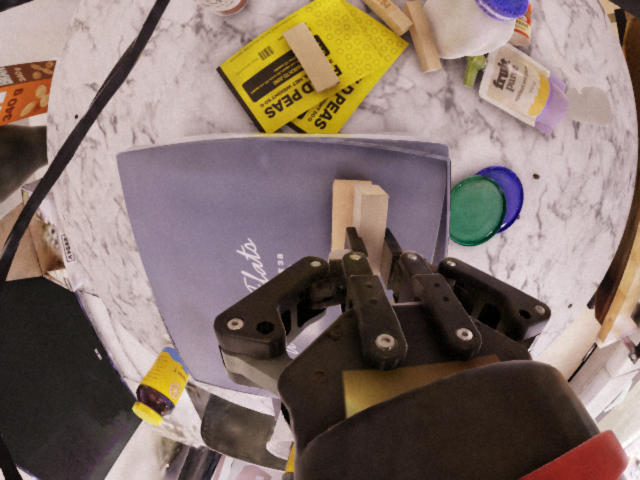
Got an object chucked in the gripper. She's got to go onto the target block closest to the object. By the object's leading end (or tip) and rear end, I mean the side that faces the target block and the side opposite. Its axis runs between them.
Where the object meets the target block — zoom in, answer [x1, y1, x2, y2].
[300, 90, 500, 290]
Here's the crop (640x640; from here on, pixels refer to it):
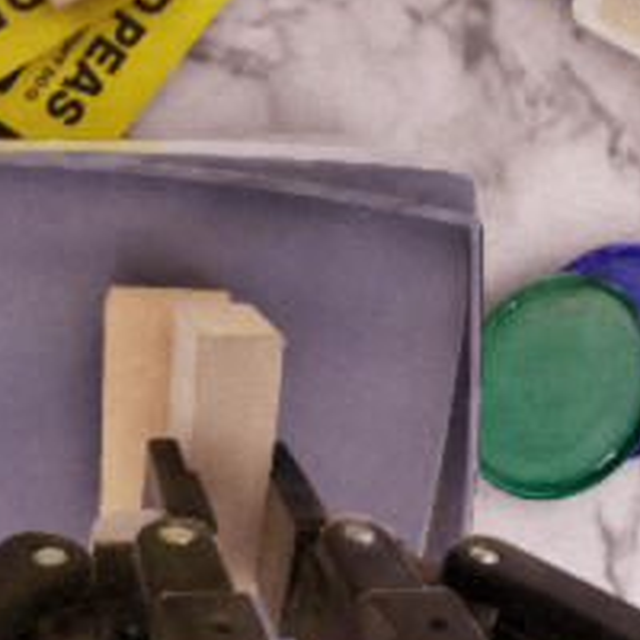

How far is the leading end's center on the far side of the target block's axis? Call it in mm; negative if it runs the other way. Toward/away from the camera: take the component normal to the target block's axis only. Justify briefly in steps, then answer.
Leading end at (200, 484), target block at (160, 477)
Gap along the axis ≈ 9.0 mm
Pushed straight on, it lands at (199, 465)
Its miss has a component of 10.7 px toward the camera
Scale that way ≈ 4.24 px/mm
Offset = 10.7 / 4.24 = 2.5 mm
So: -2.5

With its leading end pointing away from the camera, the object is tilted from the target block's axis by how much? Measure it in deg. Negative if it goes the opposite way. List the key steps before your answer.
Leading end at (200, 484)
20 mm back along its center line: (218, 528)
If it were straight, that would be at (202, 533)
The difference has a component of 4.6 px toward the camera
At about 4.75 px/mm, that's 4.6 / 4.75 = 1.0 mm
Its rear end leans asin(1.0 / 20) = 3° that way, so its leading end points away from the camera
So: 3

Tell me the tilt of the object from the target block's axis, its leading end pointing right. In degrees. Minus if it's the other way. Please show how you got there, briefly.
Leading end at (200, 484)
20 mm back along its center line: (218, 528)
If it were straight, that would be at (202, 533)
The difference has a component of 15.4 px right
At about 5.44 px/mm, that's 15.4 / 5.44 = 2.8 mm
Its rear end leans asin(2.8 / 20) = 8° that way, so its leading end points left
So: -8

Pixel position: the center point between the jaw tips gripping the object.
(209, 487)

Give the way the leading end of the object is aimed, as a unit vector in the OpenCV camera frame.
[-0.03, -0.39, 0.92]
